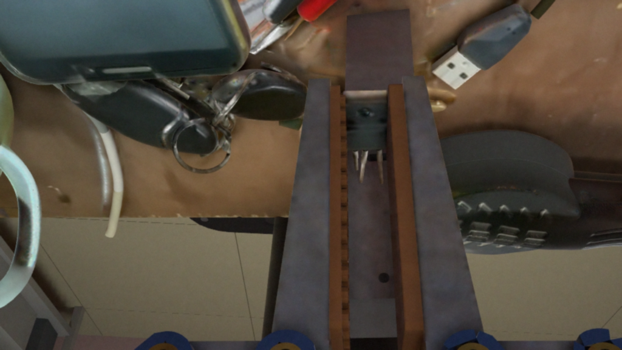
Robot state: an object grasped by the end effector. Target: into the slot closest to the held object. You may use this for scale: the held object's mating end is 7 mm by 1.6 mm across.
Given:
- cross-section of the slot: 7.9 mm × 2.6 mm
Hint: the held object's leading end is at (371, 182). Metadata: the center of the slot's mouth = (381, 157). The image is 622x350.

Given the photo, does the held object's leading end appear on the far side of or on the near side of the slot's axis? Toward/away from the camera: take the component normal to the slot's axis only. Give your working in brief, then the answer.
Leading end at (371, 182), slot at (381, 157)
Gap along the axis ≈ 1.8 mm
Pushed straight in, it lands at (372, 186)
Its miss has a component of 28.2 px to the near side
Scale that way ≈ 3.06 px/mm
Offset = 28.2 / 3.06 = 9.2 mm
Answer: near side
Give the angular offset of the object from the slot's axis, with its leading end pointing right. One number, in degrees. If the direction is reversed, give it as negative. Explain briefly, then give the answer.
Leading end at (371, 182)
30 mm back along its center line: (361, 102)
If it were straight, that would be at (357, 99)
The difference has a component of 3.6 px right
At about 4.72 px/mm, that's 3.6 / 4.72 = 0.8 mm
Its back end leans asin(0.8 / 30) = 2° that way, so its leading end points left
Answer: -2
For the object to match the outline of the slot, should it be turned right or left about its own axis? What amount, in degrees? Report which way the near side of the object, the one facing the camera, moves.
1 degree right
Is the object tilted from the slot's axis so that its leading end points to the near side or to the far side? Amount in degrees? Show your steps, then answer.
If it were straight, the object would be seen about 37° from end-on
It's seen about 35° from end-on
Its back end leans 37 - 35 = 2° to the near side, so its leading end points to the far side
Answer: 2 degrees to the far side
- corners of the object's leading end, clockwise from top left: (359, 181), (383, 180), (383, 184), (359, 184)
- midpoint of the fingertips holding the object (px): (366, 122)
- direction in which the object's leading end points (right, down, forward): [0.15, 0.58, 0.80]
